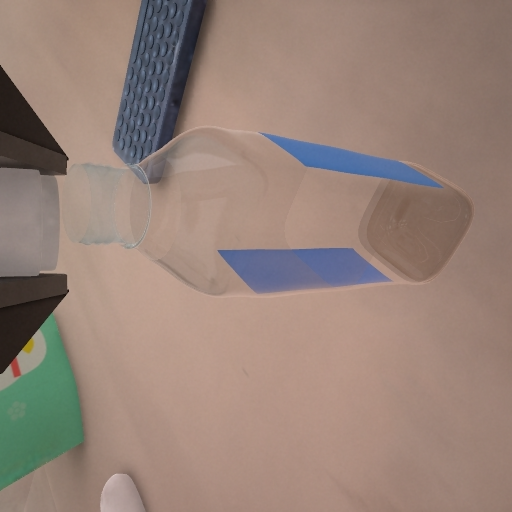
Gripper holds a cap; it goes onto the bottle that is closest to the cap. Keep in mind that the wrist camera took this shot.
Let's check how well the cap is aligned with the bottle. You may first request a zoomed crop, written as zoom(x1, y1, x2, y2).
zoom(0, 130, 200, 330)
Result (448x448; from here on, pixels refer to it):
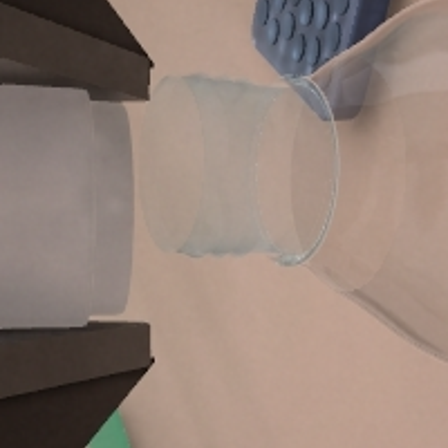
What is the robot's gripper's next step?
Tilt the cap's back end 13° toward the viewer, pivoting on its leading end. Move the cap 6.5 mm toward the top of the picture. Then push it straight on.
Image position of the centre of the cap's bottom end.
(122, 209)
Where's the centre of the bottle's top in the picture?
(183, 165)
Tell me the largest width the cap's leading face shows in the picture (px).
212 px
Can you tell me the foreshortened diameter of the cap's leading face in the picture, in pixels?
22 px
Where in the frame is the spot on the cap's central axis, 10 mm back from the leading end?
(41, 207)
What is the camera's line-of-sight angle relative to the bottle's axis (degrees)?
69°
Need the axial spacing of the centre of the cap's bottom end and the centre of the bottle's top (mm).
8.6 mm
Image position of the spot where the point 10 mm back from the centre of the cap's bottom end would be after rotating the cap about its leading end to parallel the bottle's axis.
(44, 207)
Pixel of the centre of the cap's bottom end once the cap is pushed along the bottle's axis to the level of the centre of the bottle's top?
(184, 210)
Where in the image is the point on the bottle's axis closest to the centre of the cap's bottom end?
(122, 162)
